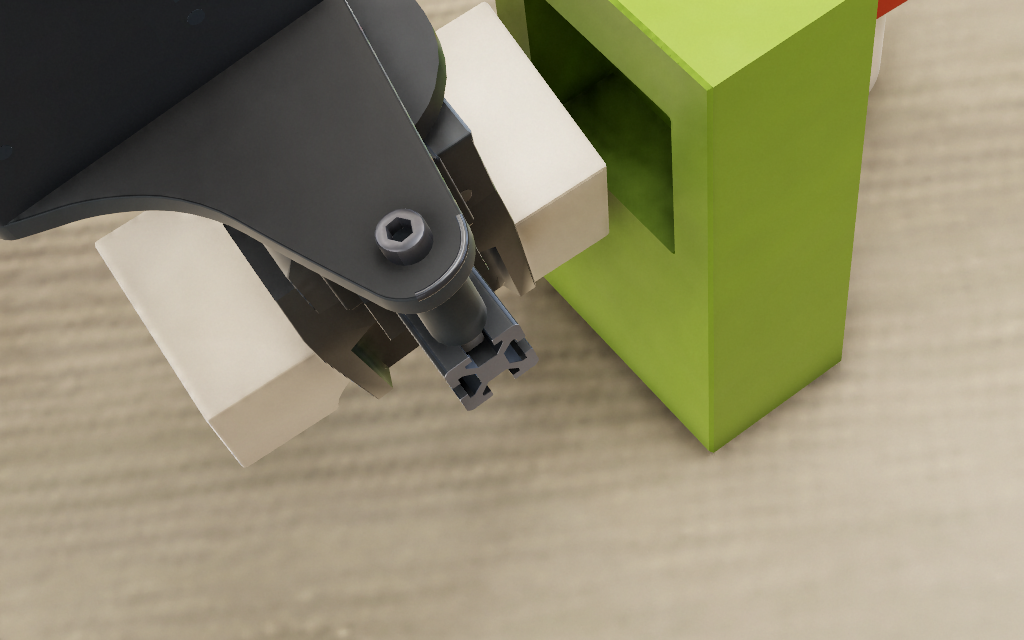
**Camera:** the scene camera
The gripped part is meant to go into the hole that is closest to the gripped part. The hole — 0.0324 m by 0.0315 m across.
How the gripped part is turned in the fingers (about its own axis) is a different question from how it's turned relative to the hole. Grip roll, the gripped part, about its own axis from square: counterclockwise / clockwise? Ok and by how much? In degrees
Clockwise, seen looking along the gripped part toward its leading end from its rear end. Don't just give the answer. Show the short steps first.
Across its leading end, its midline runs from (494, 40) to (611, 200)
Square in the fingers, that would run from (497, 53) to (610, 188)
So it's rolled about 15° clockwise
Answer: clockwise, 15°

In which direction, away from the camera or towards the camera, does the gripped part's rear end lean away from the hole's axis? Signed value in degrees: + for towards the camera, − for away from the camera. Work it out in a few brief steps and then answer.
If it were straight, the gripped part would be seen about 70° from end-on
It's seen about 78° from end-on
Its rear end leans 78 - 70 = 8° away from the camera, so its leading end points towards the camera
Answer: -8

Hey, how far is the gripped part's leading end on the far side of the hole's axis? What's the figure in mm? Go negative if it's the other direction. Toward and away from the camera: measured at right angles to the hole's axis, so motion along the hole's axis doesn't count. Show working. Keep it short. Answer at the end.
Leading end at (552, 119), hole at (599, 119)
Gap along the axis ≈ 4.4 mm
Pushed straight in, it lands at (577, 103)
Its miss has a component of 10.0 px away from the camera
Scale that way ≈ 2.5 px/mm
Offset = 10.0 / 2.5 = 4.0 mm
Answer: 4.0

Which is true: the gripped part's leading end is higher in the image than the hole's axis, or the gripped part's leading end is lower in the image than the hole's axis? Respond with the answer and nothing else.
higher

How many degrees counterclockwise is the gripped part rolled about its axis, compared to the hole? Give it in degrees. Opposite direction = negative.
-15

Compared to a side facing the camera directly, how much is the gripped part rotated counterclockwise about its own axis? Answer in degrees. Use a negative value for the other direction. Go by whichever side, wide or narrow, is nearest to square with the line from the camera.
20

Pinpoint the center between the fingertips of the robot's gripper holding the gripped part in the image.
(388, 237)

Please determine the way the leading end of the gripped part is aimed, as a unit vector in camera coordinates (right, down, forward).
[0.83, -0.54, 0.13]

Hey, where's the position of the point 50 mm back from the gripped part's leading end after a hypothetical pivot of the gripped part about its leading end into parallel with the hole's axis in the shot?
(257, 309)
